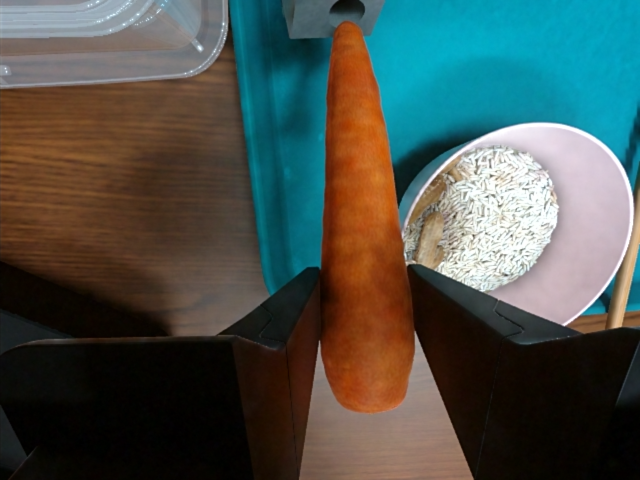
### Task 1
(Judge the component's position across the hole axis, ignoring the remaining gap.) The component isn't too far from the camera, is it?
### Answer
Yes, it is.
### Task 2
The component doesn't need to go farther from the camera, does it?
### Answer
No, it doesn't.
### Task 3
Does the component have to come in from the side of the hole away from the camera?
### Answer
Yes
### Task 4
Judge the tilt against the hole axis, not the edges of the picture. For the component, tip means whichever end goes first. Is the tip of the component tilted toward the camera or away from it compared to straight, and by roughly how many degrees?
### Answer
Away from the camera, 2.4°
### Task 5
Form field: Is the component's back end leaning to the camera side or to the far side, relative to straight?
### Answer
The back end leans 2.4° to the camera side.
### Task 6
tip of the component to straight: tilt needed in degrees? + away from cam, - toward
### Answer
-2.4°
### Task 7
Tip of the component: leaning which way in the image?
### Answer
Right
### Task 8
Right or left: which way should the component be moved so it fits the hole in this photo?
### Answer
right
